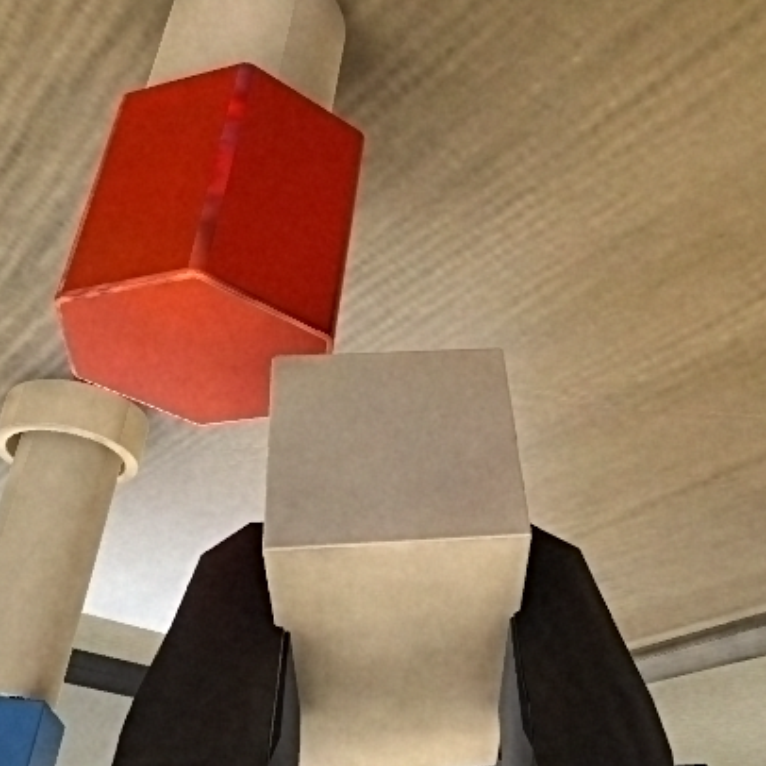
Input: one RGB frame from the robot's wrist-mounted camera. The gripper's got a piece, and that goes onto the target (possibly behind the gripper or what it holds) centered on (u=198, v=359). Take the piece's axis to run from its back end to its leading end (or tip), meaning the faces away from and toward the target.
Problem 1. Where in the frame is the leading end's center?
x=390, y=495

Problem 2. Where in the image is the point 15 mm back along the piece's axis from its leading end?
x=394, y=584

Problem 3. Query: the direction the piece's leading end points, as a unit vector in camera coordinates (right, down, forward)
[-0.10, -0.70, 0.70]

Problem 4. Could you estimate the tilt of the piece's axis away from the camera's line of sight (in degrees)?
54.2

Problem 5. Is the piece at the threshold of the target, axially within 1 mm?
No

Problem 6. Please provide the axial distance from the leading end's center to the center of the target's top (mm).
14.8

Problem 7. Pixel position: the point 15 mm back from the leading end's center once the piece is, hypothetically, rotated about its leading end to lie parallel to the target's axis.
x=379, y=593

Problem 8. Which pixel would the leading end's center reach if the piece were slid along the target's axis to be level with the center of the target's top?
x=400, y=407

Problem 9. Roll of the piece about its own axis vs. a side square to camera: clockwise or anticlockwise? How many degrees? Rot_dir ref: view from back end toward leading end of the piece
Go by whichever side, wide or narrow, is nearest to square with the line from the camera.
1.3° clockwise

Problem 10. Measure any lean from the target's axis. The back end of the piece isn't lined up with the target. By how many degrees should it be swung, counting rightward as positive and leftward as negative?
-6.1°

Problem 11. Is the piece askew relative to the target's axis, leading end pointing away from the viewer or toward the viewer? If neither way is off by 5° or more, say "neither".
Away

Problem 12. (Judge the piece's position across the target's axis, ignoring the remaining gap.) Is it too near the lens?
No

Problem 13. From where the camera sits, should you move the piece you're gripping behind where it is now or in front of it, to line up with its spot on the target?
In front

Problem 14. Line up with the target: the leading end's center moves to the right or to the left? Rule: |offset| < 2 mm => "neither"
Left

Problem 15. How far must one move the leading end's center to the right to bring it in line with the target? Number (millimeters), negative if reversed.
-31.2
